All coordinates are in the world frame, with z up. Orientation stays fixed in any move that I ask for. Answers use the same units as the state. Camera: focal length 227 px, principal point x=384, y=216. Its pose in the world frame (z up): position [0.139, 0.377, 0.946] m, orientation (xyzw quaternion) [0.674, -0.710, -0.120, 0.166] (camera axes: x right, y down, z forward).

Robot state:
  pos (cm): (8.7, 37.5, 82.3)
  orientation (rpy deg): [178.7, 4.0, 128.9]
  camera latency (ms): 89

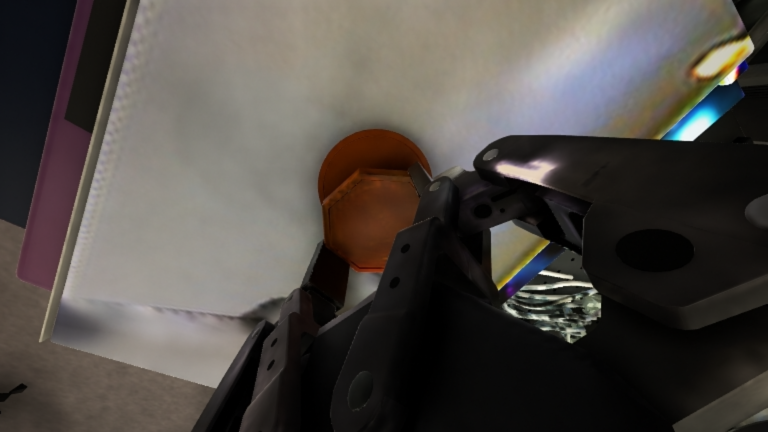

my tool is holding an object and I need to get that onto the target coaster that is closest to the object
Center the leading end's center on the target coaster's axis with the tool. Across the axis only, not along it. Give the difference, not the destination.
(1.7, 0.2, 0.0)

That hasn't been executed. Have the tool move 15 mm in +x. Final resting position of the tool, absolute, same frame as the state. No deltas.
(10.2, 37.5, 82.3)
